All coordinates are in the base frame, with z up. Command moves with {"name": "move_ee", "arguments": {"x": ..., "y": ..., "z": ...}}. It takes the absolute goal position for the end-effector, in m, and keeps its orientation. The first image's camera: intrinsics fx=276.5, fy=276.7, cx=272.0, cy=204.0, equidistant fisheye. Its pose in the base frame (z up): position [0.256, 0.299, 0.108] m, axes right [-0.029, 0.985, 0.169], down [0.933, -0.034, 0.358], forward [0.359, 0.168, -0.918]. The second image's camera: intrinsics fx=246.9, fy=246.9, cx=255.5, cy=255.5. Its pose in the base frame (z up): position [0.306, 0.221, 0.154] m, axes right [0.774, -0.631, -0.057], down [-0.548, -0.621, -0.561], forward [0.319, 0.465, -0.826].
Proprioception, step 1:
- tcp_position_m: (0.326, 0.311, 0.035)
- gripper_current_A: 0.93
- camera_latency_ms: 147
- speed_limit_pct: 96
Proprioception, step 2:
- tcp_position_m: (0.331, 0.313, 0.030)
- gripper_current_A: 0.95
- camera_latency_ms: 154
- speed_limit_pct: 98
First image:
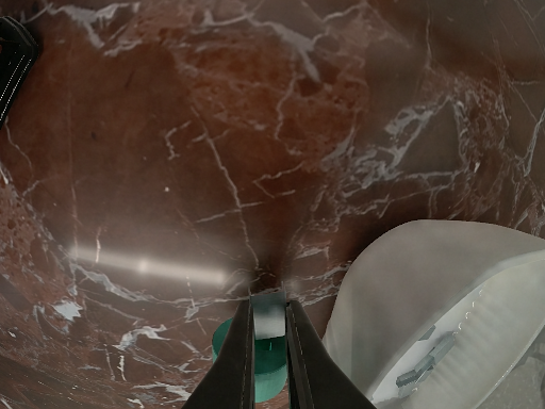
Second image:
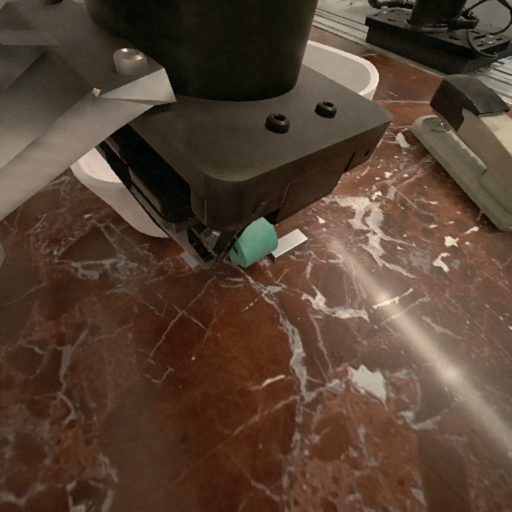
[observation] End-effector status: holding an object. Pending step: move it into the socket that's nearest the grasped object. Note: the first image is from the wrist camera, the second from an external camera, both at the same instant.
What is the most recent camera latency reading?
154 ms
